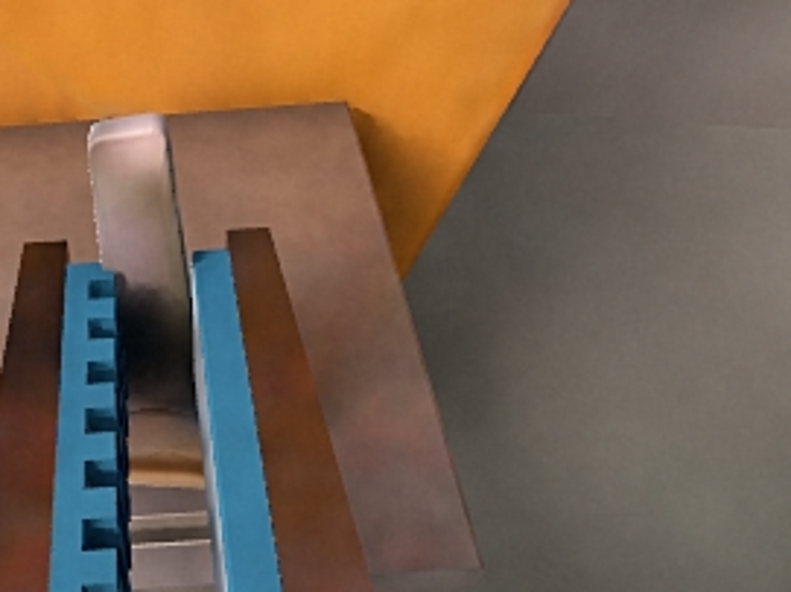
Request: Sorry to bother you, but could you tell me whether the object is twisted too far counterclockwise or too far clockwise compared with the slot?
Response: Clockwise
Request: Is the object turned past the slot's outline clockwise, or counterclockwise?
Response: clockwise
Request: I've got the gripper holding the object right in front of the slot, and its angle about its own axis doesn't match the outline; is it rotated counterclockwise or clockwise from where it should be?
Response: It's rotated 6° clockwise from where it should be.
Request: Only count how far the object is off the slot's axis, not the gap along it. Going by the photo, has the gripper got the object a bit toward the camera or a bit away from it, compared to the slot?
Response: A bit away from the camera, 5.3 mm.
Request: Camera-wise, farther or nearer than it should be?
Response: Farther
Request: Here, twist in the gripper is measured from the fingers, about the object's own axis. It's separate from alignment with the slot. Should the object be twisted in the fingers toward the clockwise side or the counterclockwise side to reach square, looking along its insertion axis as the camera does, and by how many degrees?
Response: the counterclockwise side, 6 degrees
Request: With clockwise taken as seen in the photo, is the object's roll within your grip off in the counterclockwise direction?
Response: No
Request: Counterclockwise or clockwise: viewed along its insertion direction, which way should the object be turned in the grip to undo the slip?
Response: It should be turned counterclockwise in the grip.
